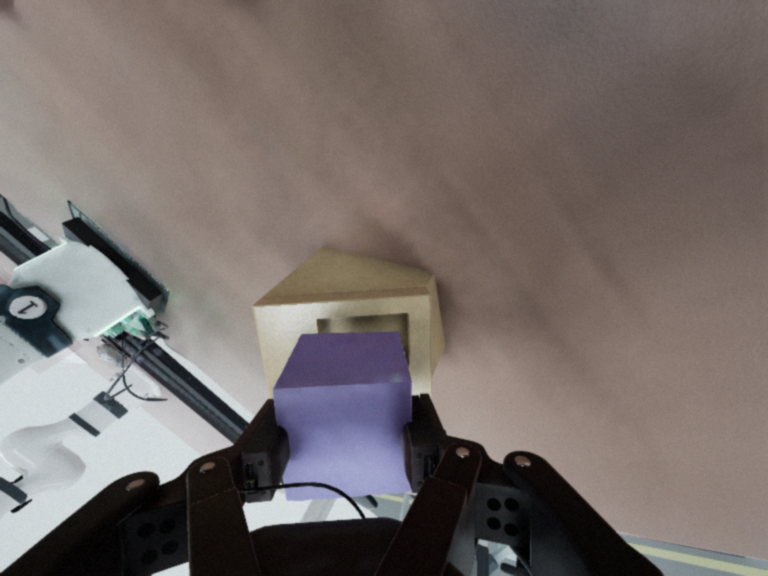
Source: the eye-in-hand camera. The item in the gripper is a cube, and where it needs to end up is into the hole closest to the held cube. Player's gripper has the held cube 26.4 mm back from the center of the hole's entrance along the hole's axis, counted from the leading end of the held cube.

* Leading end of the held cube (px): (351, 373)
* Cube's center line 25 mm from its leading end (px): (349, 397)
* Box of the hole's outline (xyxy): [316, 312, 411, 396]
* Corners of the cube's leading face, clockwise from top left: (300, 333), (399, 330), (398, 411), (307, 414)
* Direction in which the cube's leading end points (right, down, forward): [-0.06, -0.25, 0.97]
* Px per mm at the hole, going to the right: 1.4
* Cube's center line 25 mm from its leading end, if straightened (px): (348, 399)
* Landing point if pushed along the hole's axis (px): (354, 353)

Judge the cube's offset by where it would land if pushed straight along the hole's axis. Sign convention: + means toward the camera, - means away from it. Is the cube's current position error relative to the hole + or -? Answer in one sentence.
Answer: The error is +.

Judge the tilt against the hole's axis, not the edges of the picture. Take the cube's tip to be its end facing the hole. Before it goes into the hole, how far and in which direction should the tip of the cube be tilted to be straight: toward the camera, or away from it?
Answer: 2° toward the camera

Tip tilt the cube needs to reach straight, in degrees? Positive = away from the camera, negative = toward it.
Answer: -2°

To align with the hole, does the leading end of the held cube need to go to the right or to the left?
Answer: Right

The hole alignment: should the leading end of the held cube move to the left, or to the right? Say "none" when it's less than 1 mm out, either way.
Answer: Right

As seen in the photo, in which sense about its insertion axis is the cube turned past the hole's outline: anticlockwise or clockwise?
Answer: clockwise

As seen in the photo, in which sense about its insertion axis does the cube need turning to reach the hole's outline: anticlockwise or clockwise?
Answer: anticlockwise

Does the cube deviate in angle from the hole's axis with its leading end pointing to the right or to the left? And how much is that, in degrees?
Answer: 1° left

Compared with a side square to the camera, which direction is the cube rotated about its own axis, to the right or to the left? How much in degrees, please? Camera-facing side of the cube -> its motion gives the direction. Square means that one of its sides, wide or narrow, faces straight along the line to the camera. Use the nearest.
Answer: 6° left
